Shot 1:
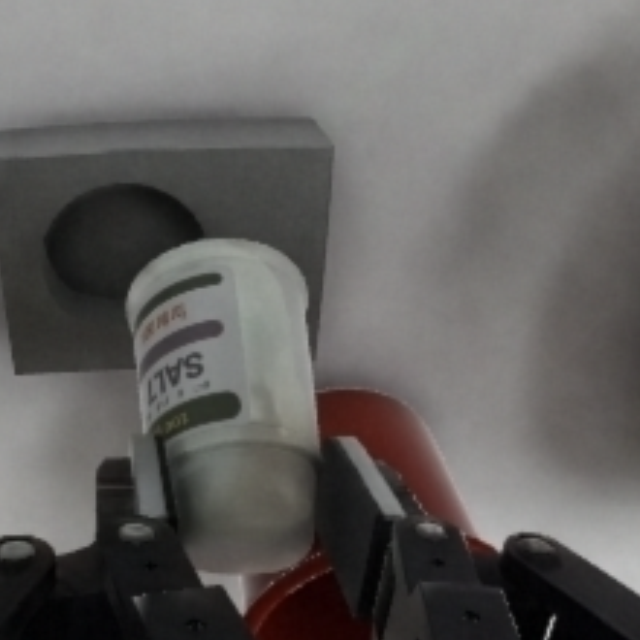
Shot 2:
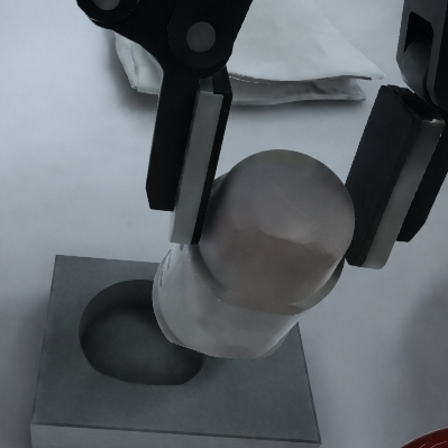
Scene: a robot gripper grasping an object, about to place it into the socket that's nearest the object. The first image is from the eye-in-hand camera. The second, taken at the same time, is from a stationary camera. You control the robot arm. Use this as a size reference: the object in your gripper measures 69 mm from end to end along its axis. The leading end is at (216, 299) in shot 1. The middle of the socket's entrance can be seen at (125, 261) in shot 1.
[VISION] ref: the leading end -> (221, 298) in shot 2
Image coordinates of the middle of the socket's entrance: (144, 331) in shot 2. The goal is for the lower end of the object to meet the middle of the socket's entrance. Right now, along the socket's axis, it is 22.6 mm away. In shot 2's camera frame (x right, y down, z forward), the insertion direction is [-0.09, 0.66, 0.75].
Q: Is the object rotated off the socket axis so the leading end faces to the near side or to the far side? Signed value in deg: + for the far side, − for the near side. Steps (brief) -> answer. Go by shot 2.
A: Leading end at (221, 298)
50 mm back along its center line: (268, 240)
If it were straight, that would be at (263, 181)
The difference has a component of 46.3 px to the near side
At about 2.76 px/mm, that's 46.3 / 2.76 = 16.8 mm
Its back end leans asin(16.8 / 50) = 20° that way, so its leading end points to the far side
So: 20
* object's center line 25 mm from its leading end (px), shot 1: (227, 383)
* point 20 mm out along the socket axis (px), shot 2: (151, 297)
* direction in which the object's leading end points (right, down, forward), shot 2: [-0.08, 0.36, 0.93]
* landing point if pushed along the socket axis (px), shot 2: (208, 337)
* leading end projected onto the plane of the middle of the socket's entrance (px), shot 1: (206, 259)
